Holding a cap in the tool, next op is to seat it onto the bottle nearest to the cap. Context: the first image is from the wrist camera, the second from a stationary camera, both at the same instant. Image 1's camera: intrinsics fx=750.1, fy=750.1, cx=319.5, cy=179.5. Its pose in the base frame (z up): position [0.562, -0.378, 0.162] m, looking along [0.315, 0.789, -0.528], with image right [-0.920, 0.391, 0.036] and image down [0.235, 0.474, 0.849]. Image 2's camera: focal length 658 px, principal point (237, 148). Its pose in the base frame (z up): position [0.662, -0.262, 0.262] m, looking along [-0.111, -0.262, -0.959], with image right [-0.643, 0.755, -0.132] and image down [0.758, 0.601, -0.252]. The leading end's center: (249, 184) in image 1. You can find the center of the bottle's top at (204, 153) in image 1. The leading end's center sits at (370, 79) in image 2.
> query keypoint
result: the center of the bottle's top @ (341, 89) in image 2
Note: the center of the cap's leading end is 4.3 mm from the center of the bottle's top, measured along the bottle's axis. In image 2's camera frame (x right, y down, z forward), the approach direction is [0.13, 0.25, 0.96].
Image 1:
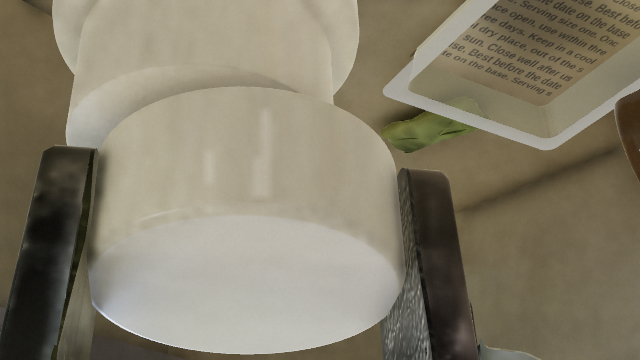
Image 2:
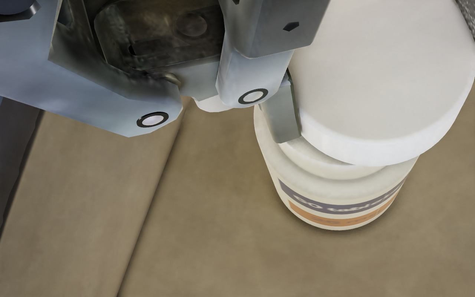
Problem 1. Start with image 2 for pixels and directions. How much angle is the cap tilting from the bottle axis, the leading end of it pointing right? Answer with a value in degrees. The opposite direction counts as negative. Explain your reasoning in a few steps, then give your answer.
Leading end at (370, 79)
10 mm back along its center line: (371, 64)
If it were straight, that would be at (372, 65)
The difference has a component of 0.9 px left
At about 4.23 px/mm, that's 0.9 / 4.23 = 0.2 mm
Its back end leans asin(0.2 / 10) = 1° that way, so its leading end points right
Answer: 1
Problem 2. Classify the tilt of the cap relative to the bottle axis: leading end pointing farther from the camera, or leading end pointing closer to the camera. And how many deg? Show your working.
Leading end at (370, 79)
10 mm back along its center line: (371, 64)
If it were straight, that would be at (372, 65)
The difference has a component of 0.9 px farther from the camera
At about 3.9 px/mm, that's 0.9 / 3.9 = 0.2 mm
Its back end leans asin(0.2 / 10) = 1° that way, so its leading end points closer to the camera
Answer: closer, 1°
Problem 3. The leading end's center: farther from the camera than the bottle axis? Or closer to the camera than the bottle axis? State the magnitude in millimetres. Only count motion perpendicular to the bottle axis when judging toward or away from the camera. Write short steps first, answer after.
Image 2: leading end at (370, 79), bottle at (341, 89)
Image 1: leading end at (249, 184), bottle at (204, 153)
Let g be the gap along the axis, d the offset away from image 2's camera, and s the offset to the right in image 2
s ≈ 6.9 mm
In image 2 it looks 2.8 mm out along the axis: 0.34 g + 0.94 d - 0.05 s = 2.8
In image 1 it looks 4.3 mm out along the axis: 0.83 g - 0.5 d + 0.25 s = 4.3
Solving: g = 4.2 mm, d = 1.8 mm
Answer: farther, 1.8 mm
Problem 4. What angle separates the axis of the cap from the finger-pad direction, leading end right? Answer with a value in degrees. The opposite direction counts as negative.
0
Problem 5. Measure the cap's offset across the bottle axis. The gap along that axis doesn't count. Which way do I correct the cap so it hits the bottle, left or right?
left
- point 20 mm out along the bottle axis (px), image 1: (198, 272)
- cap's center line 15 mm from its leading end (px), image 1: (247, 272)
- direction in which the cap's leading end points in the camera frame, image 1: [-0.03, -0.83, 0.56]
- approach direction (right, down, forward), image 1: [-0.04, -0.85, 0.53]
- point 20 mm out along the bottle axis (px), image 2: (343, 60)
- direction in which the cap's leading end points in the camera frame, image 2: [0.15, 0.28, 0.95]
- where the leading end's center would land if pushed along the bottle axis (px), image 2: (369, 85)
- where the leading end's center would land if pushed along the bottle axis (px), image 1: (249, 161)
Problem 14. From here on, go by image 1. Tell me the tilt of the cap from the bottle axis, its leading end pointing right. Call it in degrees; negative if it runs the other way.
0
